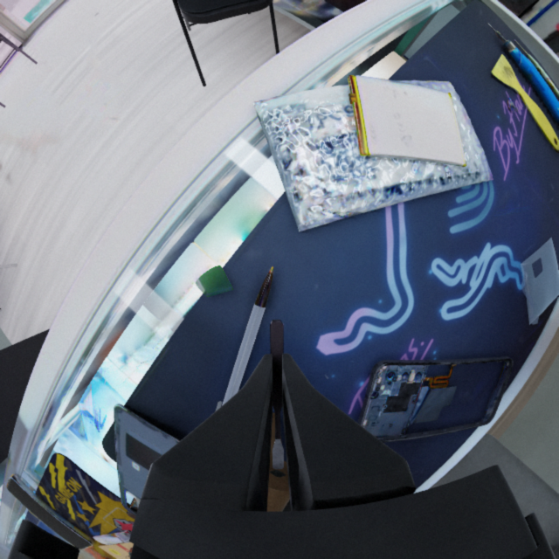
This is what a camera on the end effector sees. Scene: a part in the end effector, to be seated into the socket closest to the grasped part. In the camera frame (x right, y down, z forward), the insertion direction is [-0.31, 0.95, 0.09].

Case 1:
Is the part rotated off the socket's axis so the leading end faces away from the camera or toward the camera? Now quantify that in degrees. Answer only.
Away, 10°
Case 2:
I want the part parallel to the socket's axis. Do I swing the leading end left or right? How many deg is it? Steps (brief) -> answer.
Leading end at (278,469)
50 mm back along its center line: (277,400)
If it were straight, that would be at (310,399)
The difference has a component of 29.4 px left
At about 2.12 px/mm, that's 29.4 / 2.12 = 13.9 mm
Its tail end leans asin(13.9 / 50) = 16° that way, so its leading end points right
Answer: Left, 16°
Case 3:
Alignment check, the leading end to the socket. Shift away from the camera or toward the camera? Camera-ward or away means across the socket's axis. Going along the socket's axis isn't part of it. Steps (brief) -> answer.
Leading end at (278,469), socket at (277,473)
Gap along the axis ≈ 1.8 mm
Pushed straight in, it lands at (277,471)
Its miss has a component of 2.2 px away from the camera
Scale that way ≈ 1.16 px/mm
Offset = 2.2 / 1.16 = 1.9 mm
Answer: Toward
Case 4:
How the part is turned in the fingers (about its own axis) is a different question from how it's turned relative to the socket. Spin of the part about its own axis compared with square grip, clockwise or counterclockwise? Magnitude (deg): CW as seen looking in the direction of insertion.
Hard to tell from this view: somewhere between 27° clockwise and 6° counterclockwise. I'd look again from closer, or from another side.
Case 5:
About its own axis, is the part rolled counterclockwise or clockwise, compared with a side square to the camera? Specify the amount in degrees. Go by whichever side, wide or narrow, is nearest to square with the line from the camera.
Hard to tell from this view: probably between 24° clockwise and 9° counterclockwise. A closer look or another angle would help.
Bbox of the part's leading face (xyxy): [272, 468, 283, 469]
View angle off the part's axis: 40°
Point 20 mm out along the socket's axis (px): (289,449)
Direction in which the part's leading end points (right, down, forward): [0.00, 0.98, 0.17]
